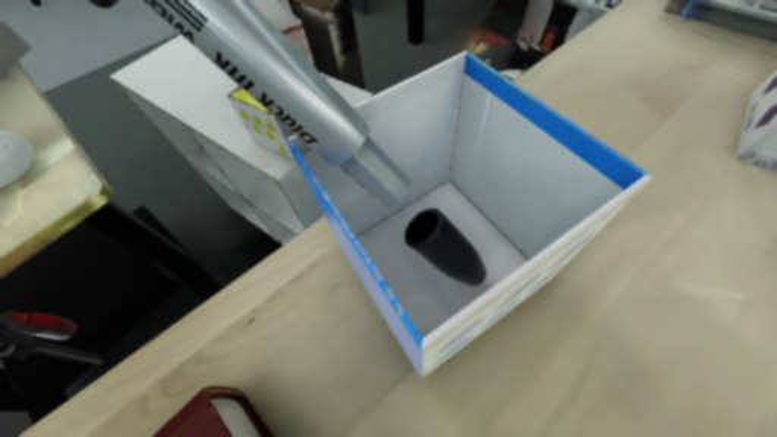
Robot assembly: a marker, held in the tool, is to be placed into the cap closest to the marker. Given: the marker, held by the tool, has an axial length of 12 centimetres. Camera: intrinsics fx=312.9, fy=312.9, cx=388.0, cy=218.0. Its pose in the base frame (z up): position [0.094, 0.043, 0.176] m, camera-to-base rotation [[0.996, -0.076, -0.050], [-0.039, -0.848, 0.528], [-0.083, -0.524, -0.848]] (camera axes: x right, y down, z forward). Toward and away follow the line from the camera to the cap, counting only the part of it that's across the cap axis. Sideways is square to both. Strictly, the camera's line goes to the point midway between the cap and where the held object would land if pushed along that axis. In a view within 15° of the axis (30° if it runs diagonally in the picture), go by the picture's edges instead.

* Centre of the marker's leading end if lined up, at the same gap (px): (391, 198)

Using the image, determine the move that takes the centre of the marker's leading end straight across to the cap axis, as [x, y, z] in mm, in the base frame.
[-2.2, -1.8, -1.1]
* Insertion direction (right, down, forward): [0.64, 0.56, 0.52]

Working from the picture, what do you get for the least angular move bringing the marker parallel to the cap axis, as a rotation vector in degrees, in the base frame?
[0, 0, 0]
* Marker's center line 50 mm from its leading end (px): (305, 105)
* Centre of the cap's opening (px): (422, 226)

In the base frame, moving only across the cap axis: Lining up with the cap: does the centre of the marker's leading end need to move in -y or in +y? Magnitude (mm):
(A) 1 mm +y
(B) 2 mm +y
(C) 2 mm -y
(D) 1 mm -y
C

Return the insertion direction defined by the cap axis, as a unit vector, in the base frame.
[0.57, -0.23, -0.79]
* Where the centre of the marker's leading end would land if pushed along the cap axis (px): (427, 222)
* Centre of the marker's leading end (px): (396, 192)
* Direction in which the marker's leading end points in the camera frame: [0.64, 0.56, 0.52]
